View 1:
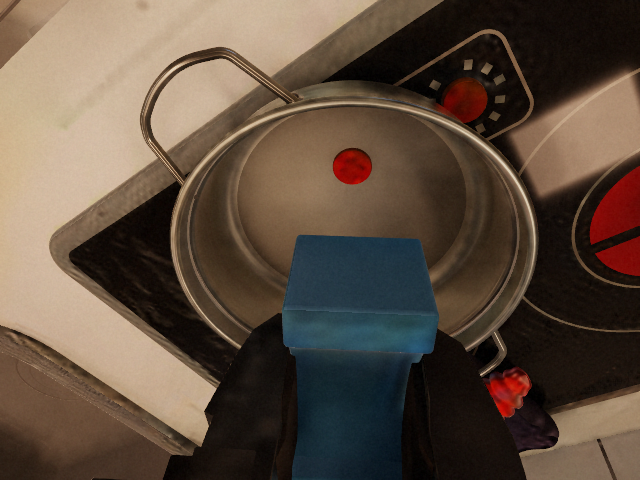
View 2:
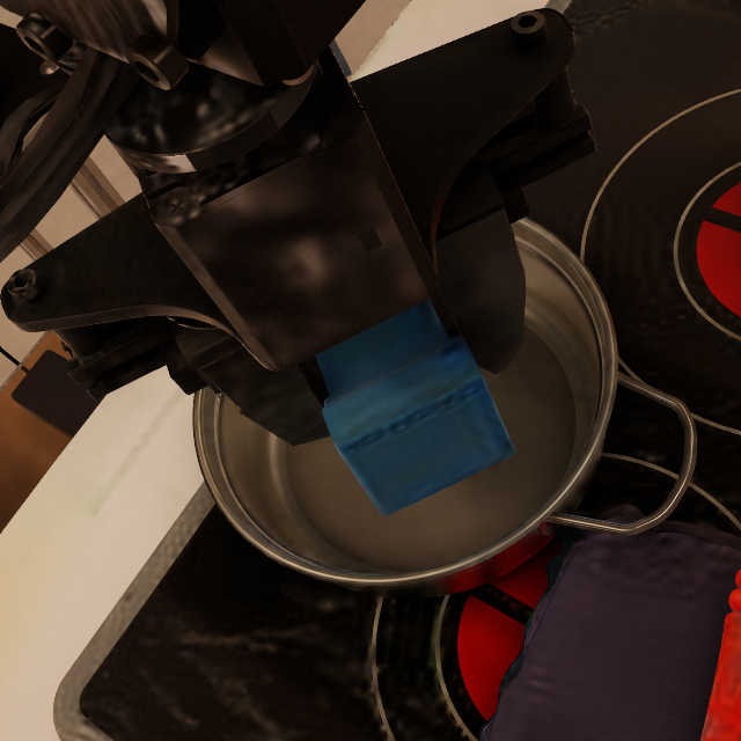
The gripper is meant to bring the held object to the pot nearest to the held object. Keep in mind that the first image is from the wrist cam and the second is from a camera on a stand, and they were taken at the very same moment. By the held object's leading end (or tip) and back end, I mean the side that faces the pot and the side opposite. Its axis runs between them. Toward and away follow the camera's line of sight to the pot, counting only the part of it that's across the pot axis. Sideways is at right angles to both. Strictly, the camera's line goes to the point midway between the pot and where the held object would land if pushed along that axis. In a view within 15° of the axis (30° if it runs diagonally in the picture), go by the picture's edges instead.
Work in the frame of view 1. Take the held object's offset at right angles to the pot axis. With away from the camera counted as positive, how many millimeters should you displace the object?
-10 mm

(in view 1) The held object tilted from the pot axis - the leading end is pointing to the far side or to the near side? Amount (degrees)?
6° to the far side

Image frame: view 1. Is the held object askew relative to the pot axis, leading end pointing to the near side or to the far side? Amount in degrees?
6° to the far side

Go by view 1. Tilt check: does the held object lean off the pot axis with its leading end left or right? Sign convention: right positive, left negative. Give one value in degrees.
0

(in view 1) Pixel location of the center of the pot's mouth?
x=349, y=272

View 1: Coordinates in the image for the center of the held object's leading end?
x=352, y=333

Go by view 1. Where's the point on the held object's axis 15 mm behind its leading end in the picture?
x=352, y=376

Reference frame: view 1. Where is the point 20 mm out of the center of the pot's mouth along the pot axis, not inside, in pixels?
x=348, y=327

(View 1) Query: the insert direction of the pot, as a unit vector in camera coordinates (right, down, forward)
[0.06, -0.61, 0.79]

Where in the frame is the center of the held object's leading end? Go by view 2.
x=400, y=376

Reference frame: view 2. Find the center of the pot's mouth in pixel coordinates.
x=394, y=372

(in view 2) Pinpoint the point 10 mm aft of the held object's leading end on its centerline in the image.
x=386, y=349

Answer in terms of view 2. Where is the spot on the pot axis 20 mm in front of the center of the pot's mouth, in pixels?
x=369, y=328

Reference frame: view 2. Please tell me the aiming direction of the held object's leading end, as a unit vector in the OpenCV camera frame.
[0.32, 0.56, 0.77]

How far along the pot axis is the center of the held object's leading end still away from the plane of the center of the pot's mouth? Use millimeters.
13 mm

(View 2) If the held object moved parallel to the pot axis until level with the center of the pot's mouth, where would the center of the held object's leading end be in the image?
x=416, y=404

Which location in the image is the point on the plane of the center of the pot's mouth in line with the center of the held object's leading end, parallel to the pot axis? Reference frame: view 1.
x=353, y=299
